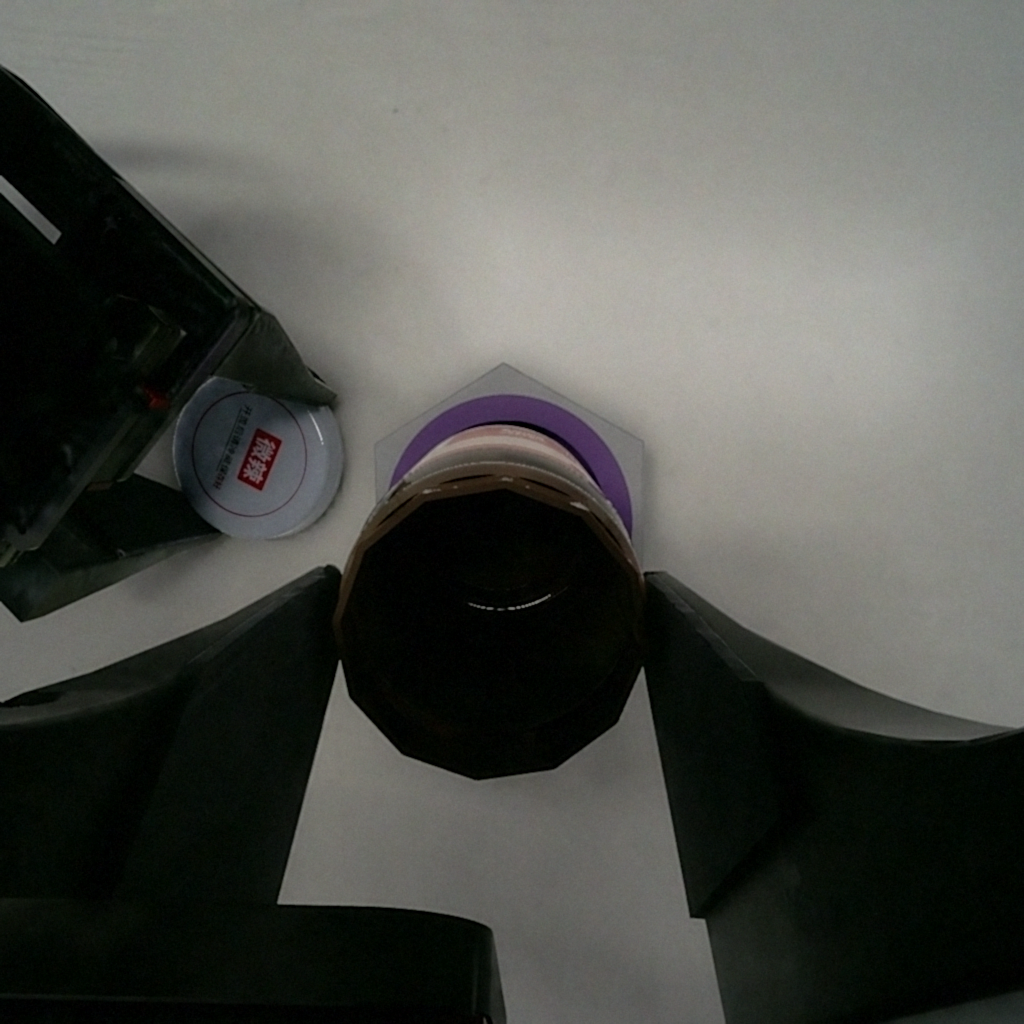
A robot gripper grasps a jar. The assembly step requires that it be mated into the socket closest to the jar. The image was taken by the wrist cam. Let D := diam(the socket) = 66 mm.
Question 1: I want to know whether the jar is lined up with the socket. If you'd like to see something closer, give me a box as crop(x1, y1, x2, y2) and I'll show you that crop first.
crop(290, 260, 720, 690)
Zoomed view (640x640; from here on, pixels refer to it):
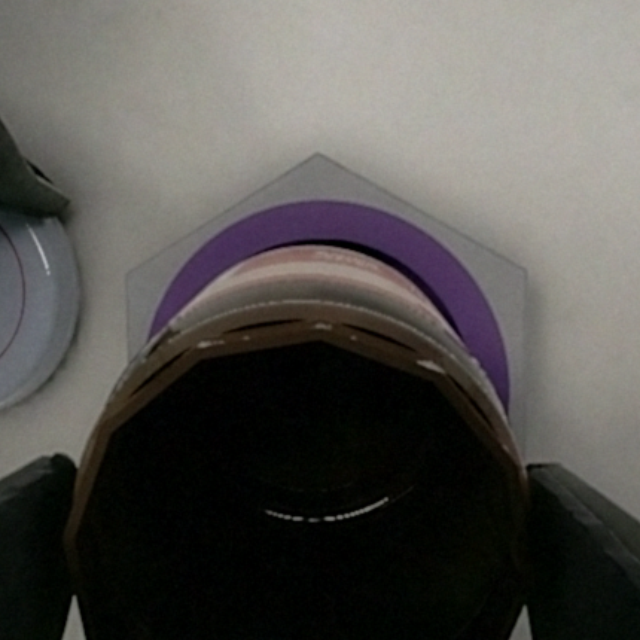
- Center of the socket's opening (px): [320, 389]
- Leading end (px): [312, 394]
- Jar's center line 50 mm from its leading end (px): [307, 457]
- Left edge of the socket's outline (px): [176, 386]
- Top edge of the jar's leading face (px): [311, 253]
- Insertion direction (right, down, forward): [0.18, -0.10, 0.98]
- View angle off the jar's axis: 11.8 degrees
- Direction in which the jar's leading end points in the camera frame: [0.00, -0.19, 0.98]
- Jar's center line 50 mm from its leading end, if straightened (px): [250, 430]
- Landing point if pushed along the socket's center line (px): [322, 387]
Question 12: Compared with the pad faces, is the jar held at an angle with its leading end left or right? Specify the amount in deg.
Left, 1.2 degrees
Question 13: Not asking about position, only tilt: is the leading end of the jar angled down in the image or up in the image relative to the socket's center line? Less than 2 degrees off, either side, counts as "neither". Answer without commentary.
Up
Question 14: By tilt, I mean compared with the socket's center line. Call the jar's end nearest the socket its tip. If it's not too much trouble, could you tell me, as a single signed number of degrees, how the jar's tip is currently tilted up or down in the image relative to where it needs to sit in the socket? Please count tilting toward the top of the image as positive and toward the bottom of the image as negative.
+4.9°
